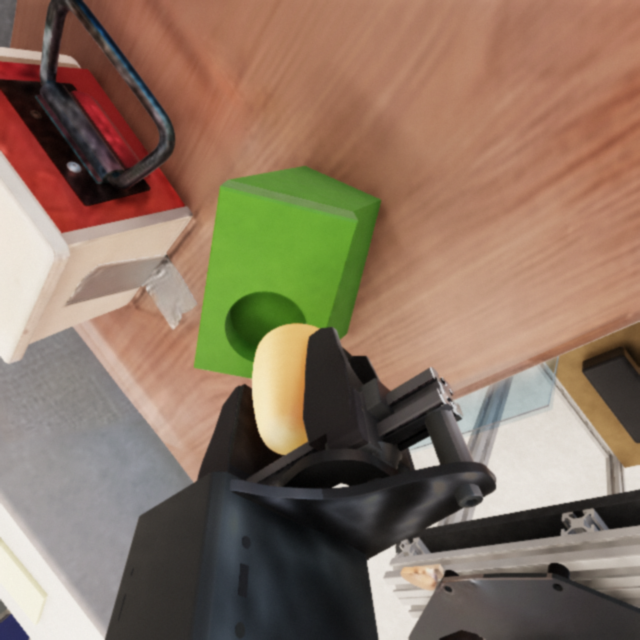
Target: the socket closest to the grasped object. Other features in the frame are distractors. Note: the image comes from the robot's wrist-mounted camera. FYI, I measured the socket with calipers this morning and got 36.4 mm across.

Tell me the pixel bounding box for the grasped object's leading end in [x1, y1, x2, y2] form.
[256, 322, 344, 396]
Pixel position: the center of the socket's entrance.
(266, 329)
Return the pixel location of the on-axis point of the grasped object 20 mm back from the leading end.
(294, 393)
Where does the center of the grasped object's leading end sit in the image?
(300, 361)
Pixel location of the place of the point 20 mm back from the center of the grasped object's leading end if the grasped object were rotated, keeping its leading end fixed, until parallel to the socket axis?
(300, 391)
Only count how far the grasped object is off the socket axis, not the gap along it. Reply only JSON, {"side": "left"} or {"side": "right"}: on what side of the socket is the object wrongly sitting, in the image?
{"side": "right"}
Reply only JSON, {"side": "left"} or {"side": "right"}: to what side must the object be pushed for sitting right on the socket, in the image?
{"side": "left"}
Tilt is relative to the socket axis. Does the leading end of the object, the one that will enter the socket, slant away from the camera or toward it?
toward
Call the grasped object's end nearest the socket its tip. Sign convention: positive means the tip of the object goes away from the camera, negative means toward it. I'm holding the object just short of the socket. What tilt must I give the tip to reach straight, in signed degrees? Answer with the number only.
4
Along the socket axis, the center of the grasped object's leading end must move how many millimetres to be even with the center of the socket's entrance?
26.5 mm
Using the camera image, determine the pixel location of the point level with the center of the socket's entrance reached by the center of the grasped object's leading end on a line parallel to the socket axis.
(300, 330)
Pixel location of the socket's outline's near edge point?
(268, 291)
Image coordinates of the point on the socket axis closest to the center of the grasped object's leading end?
(261, 360)
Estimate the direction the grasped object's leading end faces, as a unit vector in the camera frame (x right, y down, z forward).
[0.06, -0.48, 0.88]
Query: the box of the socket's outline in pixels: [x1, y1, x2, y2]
[224, 291, 307, 364]
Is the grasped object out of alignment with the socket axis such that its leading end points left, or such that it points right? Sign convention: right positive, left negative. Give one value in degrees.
6
